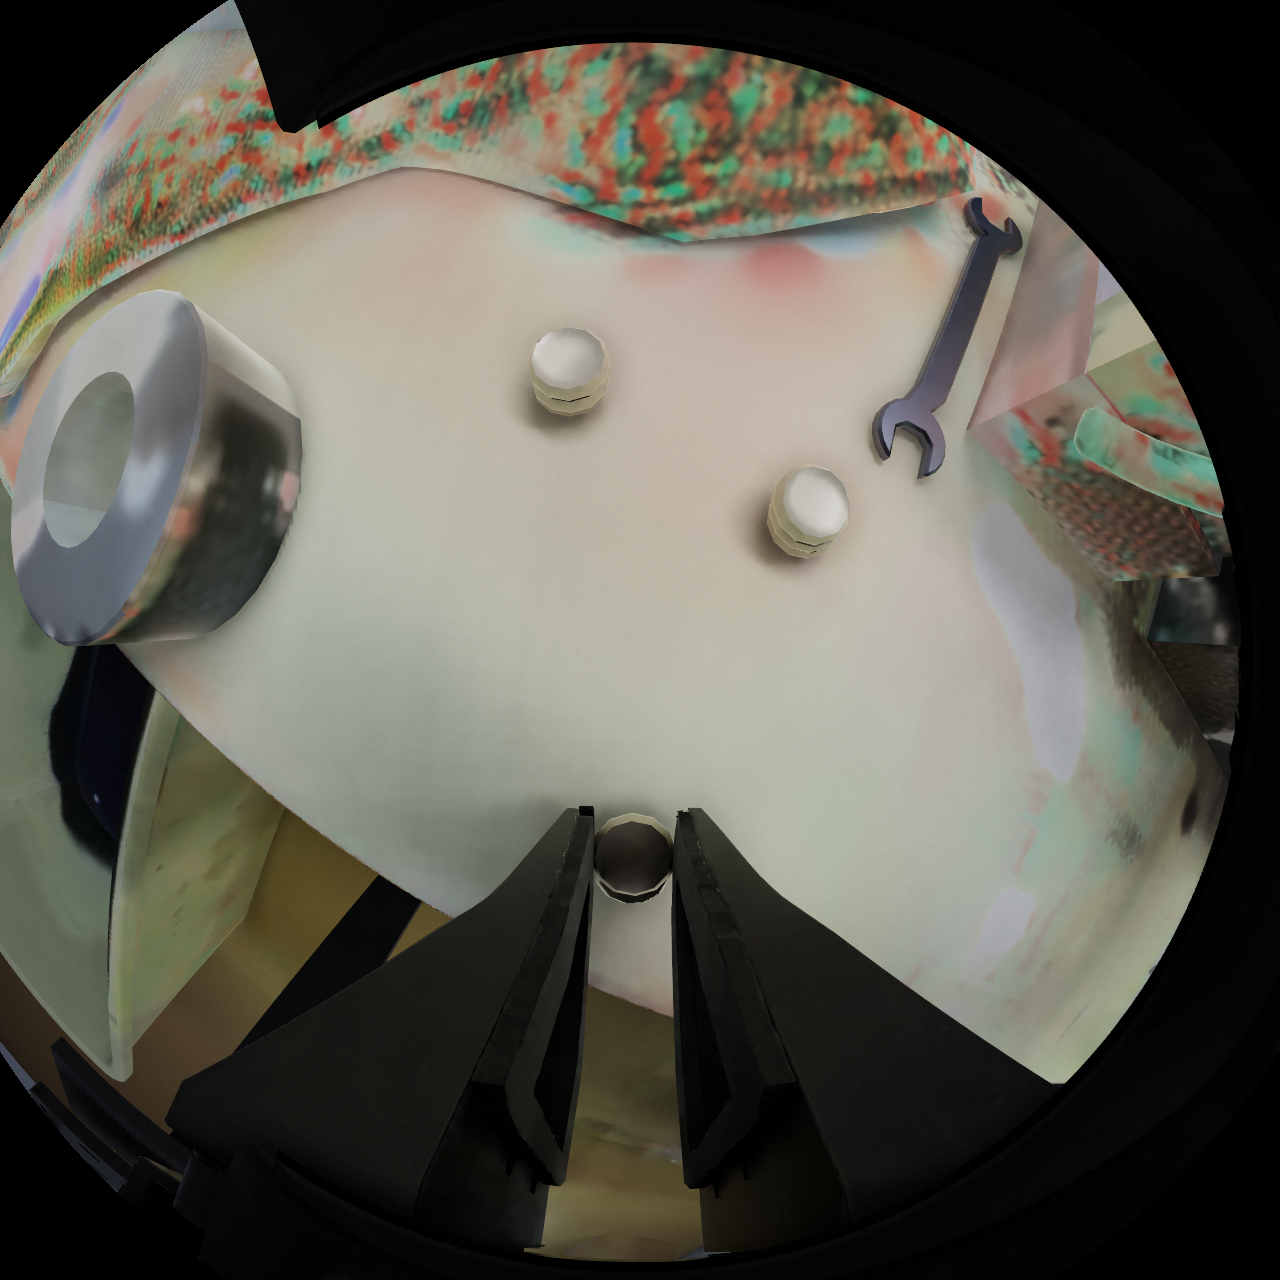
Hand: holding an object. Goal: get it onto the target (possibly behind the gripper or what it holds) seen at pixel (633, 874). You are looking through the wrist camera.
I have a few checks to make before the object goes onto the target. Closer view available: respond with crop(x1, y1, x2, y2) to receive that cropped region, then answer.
crop(520, 720, 750, 950)
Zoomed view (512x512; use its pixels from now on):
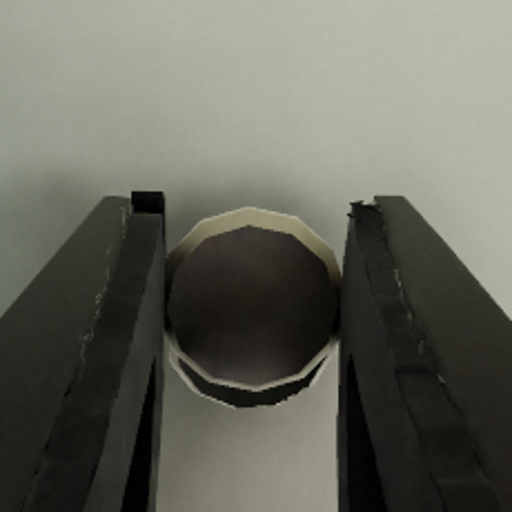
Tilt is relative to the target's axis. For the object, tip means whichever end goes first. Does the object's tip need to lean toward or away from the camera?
It needs to lean toward the camera.
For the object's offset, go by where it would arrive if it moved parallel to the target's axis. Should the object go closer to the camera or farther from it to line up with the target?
Farther
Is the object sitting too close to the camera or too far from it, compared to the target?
Too close
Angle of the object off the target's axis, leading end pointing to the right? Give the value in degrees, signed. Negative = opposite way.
+2
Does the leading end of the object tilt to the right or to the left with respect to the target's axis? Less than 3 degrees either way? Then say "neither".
neither
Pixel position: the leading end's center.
(252, 294)
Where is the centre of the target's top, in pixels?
(252, 344)
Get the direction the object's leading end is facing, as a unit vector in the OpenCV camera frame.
[-0.02, 0.16, 0.99]
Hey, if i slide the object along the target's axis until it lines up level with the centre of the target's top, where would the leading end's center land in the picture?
(249, 274)
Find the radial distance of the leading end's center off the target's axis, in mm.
7.4 mm
